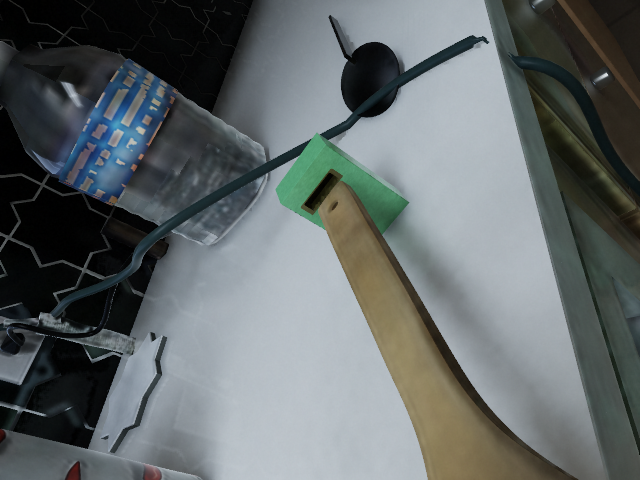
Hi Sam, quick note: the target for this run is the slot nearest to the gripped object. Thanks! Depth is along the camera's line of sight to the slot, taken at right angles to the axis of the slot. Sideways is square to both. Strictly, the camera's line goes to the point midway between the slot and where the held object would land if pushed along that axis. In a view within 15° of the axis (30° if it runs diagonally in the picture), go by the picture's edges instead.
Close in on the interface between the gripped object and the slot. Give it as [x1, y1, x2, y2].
[270, 140, 390, 260]
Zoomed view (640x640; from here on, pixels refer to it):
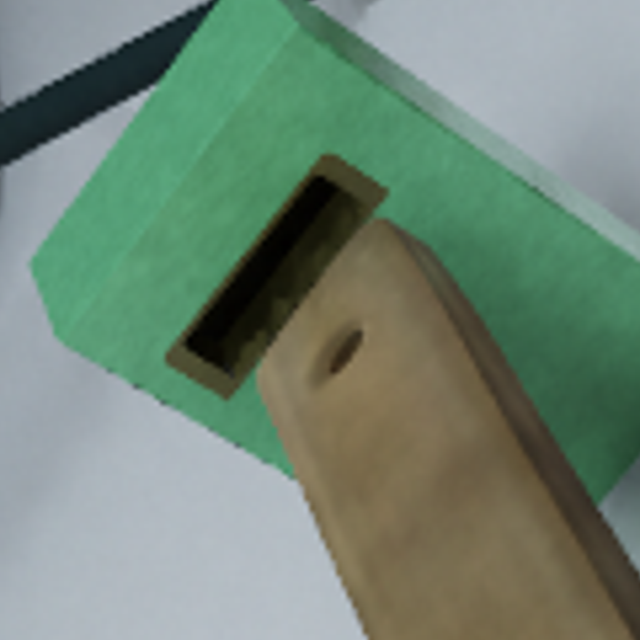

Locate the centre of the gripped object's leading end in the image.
(332, 301)

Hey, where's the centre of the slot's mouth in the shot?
(274, 276)

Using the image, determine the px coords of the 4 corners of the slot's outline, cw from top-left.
(314, 169), (369, 206), (236, 379), (180, 345)

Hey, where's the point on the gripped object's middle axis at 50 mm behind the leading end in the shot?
(418, 466)

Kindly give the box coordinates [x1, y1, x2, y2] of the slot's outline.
[180, 169, 369, 379]

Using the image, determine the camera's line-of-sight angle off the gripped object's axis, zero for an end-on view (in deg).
21 deg

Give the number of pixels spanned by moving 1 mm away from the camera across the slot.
7.5

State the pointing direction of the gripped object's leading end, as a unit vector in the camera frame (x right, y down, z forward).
[-0.15, -0.41, 0.90]

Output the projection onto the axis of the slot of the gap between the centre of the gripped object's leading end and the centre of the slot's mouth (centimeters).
0.90 cm

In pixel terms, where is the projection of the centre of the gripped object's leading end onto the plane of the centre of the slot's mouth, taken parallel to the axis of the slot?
(313, 270)

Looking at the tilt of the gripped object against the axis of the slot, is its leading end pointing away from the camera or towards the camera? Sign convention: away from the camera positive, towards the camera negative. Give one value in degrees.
7

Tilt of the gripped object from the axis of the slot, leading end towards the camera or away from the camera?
Away

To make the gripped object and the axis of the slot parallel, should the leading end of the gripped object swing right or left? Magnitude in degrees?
Left, 1 deg

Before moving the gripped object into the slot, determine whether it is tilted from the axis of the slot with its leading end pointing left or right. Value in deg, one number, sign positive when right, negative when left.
1

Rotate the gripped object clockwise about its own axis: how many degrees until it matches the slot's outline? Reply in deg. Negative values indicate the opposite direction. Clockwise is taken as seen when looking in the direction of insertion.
1

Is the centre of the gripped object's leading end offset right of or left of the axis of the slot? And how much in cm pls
Right, 0.44 cm

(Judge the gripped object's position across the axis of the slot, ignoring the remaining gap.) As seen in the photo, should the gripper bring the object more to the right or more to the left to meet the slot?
It should bring it more to the left.
